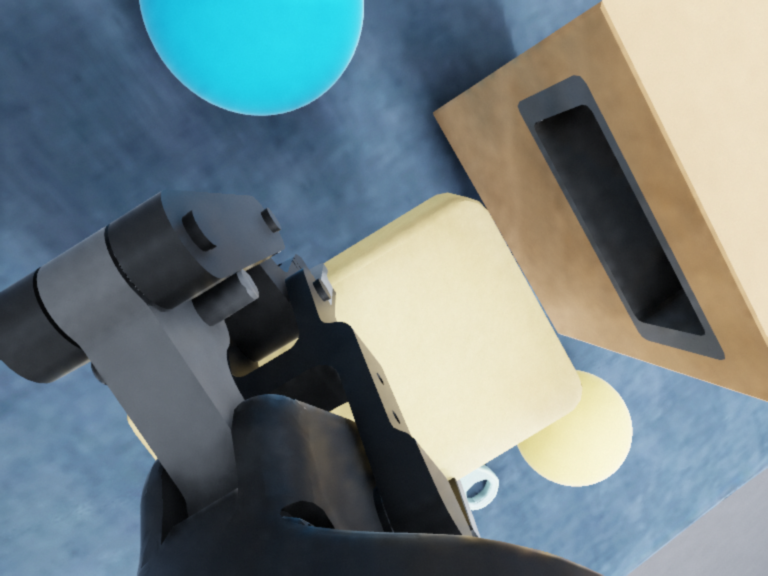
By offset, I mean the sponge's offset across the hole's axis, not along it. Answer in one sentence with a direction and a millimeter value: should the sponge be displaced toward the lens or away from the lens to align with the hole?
It should be displaced 2 mm toward the lens.
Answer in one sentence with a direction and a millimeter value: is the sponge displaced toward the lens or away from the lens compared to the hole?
It is displaced 2 mm away from the lens.
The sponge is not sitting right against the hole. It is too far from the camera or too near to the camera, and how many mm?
Too far from the camera, by 2 mm.
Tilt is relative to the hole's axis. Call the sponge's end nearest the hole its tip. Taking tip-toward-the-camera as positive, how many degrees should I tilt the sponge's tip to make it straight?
-8 degrees
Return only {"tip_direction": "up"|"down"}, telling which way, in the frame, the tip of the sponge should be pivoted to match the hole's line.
{"tip_direction": "up"}
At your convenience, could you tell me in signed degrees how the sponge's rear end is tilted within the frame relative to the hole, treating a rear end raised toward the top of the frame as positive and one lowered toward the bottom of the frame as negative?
+3°
